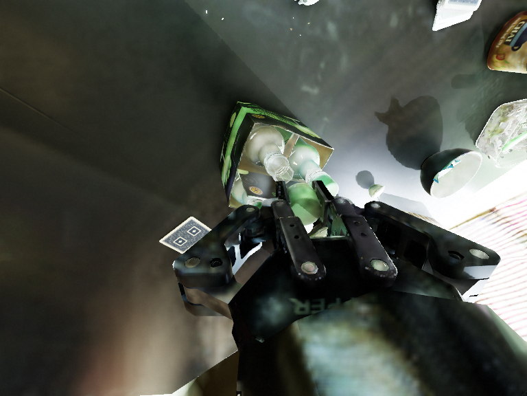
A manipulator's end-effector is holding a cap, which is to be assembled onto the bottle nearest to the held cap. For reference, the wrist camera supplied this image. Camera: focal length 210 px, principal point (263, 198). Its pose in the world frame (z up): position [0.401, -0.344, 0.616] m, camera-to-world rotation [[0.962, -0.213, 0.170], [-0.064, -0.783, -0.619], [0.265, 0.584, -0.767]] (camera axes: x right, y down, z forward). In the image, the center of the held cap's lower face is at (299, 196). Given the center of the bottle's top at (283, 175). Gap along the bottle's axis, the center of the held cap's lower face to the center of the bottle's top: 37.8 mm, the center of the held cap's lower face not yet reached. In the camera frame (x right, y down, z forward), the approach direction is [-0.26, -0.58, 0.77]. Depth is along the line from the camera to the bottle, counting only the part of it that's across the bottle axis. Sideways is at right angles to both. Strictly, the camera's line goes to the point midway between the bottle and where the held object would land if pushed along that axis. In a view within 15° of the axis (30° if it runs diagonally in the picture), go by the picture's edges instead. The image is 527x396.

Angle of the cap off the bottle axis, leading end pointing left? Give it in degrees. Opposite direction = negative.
-9
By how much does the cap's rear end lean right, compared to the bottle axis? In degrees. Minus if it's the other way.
-9
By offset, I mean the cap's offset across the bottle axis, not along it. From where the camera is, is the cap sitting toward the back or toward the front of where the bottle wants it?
front
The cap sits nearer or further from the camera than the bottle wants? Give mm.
Nearer, 2 mm.
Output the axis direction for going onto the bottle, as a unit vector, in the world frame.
[0.00, 0.00, -1.00]
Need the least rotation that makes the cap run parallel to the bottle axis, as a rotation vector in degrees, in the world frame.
[7, 14, 0]
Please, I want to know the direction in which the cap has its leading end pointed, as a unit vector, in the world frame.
[0.24, -0.12, -0.96]
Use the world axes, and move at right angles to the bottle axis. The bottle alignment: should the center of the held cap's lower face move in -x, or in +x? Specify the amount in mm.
0 mm
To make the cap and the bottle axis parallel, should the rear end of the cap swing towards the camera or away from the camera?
away
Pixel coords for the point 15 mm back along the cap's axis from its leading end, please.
(302, 206)
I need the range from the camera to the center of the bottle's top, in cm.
20.2 cm
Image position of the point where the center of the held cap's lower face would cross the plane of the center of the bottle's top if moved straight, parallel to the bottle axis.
(283, 173)
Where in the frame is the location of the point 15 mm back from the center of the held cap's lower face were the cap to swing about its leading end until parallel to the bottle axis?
(307, 208)
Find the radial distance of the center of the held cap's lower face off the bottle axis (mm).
3
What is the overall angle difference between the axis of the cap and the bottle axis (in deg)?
16
